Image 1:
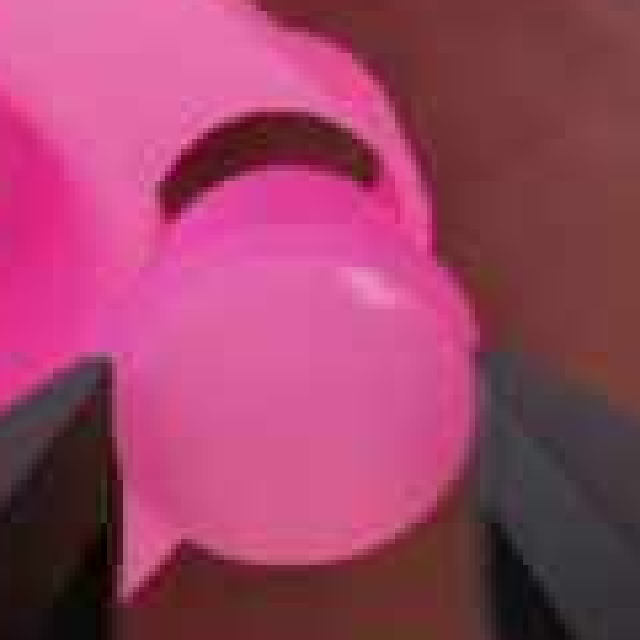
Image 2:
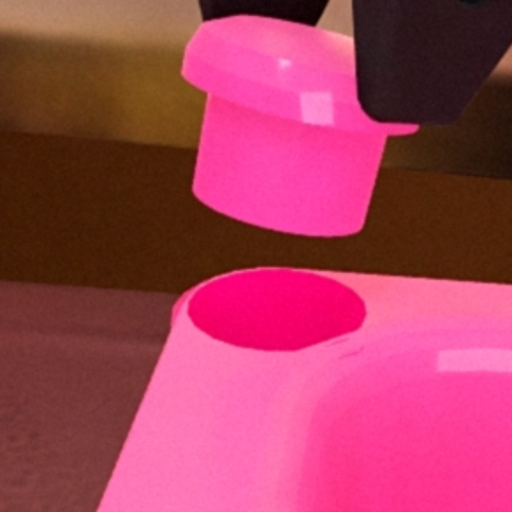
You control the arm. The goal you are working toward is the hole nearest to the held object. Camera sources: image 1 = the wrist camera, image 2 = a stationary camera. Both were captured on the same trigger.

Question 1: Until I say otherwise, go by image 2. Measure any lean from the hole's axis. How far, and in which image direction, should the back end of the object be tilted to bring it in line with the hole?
10° to the left
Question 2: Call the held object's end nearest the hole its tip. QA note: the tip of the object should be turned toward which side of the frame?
Right
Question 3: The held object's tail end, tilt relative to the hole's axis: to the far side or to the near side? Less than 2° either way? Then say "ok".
Far side
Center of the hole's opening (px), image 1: [277, 238]
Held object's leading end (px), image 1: [285, 285]
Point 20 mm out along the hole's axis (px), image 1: [286, 305]
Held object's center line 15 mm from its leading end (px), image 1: [291, 381]
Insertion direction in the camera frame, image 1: [-0.07, -0.17, 0.98]
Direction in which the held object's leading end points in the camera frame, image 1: [-0.06, -0.38, 0.92]
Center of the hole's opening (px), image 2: [277, 308]
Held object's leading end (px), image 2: [279, 205]
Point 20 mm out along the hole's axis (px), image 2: [281, 168]
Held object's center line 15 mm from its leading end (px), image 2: [303, 90]
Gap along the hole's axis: 15.0 mm
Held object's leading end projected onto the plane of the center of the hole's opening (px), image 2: [276, 308]
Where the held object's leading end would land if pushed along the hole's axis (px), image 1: [278, 237]
